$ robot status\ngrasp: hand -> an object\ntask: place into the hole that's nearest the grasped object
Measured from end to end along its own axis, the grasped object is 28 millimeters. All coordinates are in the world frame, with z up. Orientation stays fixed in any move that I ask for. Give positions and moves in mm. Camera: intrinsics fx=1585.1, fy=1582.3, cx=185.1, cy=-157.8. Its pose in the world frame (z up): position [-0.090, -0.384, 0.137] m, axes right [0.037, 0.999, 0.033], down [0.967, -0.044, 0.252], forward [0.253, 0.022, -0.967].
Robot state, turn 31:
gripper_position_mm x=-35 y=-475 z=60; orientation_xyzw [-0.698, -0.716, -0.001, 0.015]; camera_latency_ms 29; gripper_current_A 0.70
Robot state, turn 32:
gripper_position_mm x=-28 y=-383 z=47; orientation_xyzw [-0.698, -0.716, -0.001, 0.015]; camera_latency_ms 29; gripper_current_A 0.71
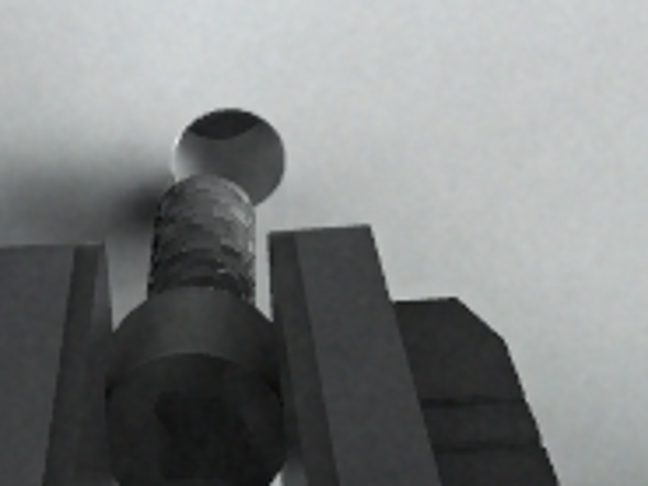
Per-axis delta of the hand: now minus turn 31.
x=7 y=92 z=-13
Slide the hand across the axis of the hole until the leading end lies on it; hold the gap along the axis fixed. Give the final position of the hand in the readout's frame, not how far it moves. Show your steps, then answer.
Now at x=-28 y=-383 z=47
Move by x=-4 y=2 z=0
x: -28 - 4 = -32
y: -383 + 2 = -381
z: 47 + 0 = 47
Answer: x=-32 y=-381 z=47
